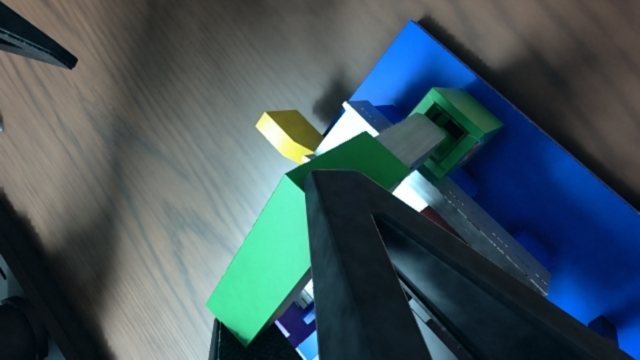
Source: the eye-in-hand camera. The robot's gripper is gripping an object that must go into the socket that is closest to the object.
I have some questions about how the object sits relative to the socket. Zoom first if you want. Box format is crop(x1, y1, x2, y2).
crop(360, 60, 510, 210)
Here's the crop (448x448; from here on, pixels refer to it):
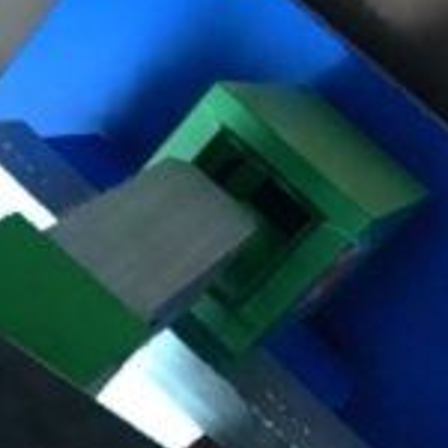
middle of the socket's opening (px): (228, 221)
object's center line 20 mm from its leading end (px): (134, 264)
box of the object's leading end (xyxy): [137, 157, 260, 282]
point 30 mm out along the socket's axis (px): (153, 243)
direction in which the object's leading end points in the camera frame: [0.54, -0.33, 0.77]
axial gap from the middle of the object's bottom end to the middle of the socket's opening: 1.8 mm
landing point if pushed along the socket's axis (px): (201, 219)
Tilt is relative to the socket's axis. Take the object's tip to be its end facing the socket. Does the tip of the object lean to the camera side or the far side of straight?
It leans to the camera side, by 7°.
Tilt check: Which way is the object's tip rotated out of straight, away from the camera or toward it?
The tip is rotated 7° toward the camera.
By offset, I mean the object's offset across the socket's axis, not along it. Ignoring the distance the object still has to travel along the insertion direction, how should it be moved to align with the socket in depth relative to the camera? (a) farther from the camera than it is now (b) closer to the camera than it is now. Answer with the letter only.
b
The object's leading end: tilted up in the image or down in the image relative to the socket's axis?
up
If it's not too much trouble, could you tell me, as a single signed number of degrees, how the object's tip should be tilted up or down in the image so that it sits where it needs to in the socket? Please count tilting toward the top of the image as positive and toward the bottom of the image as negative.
-8°
